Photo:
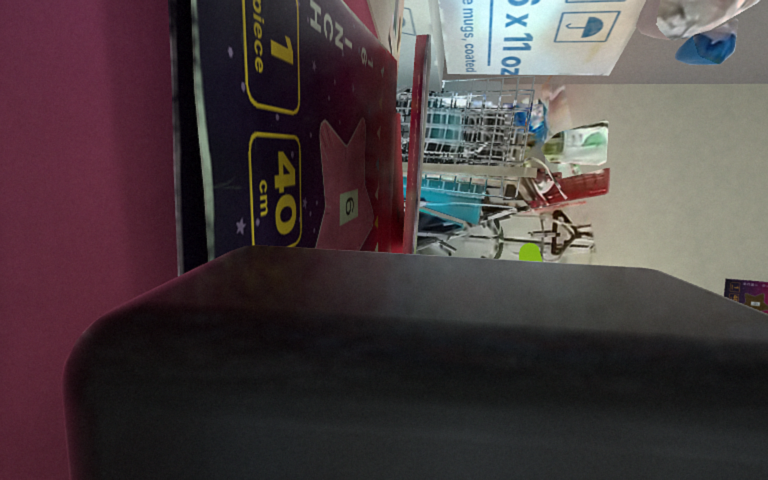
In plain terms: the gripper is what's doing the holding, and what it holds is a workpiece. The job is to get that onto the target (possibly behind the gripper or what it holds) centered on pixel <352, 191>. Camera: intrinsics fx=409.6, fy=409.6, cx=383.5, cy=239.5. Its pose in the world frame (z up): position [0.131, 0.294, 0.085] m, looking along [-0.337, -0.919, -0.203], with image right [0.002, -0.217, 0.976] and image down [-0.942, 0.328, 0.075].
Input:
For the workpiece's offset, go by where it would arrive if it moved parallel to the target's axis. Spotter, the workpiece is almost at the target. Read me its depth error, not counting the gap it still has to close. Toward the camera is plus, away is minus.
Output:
-34.2 mm
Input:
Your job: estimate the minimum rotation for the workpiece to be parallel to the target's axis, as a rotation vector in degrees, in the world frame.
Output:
[-9, 2, 0]
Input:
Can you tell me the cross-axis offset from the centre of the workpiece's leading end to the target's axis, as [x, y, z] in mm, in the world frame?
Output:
[9.7, 32.8, 0.0]
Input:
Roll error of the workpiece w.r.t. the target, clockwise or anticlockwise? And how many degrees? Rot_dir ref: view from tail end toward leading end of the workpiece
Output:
Anticlockwise, 13.9°
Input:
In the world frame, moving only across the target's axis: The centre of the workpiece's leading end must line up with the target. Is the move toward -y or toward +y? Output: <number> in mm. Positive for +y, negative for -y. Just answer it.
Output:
+32.8
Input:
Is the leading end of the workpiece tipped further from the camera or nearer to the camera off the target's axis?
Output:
Nearer
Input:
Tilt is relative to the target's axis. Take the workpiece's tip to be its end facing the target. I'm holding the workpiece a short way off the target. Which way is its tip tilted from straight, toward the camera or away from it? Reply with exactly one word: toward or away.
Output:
toward
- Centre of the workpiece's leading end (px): [406, 197]
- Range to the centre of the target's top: 21.7 cm
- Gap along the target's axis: 23.6 mm
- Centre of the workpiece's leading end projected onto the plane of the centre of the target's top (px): [368, 195]
